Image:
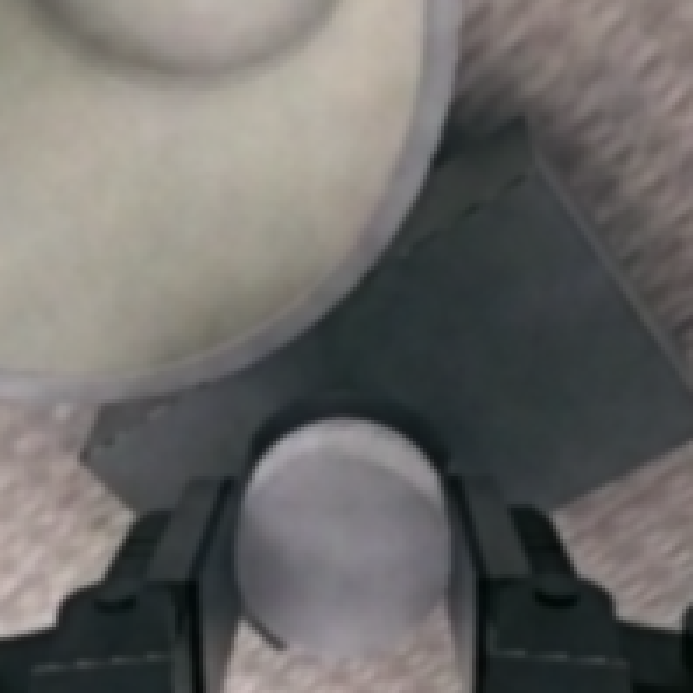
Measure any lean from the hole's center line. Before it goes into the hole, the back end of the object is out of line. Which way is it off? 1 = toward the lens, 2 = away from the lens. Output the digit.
1
